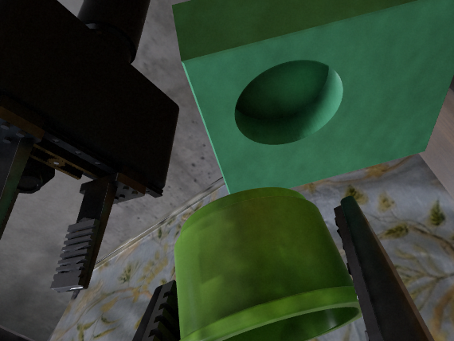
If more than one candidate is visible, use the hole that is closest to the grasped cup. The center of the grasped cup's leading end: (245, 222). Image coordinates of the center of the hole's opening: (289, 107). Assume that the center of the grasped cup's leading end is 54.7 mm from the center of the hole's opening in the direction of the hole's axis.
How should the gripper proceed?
Tilt the grasped cup's tail end 4° towards the camera, pivoting on its leading end. Shift the grasped cup 27.0 mm right and 18.2 mm away from the camera. Then guide it straight in.
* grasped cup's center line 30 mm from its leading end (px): (275, 332)
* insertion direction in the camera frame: [-0.22, -0.75, 0.63]
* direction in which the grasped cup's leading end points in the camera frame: [-0.25, -0.78, 0.57]
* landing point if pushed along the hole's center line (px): (215, 98)
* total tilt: 4°
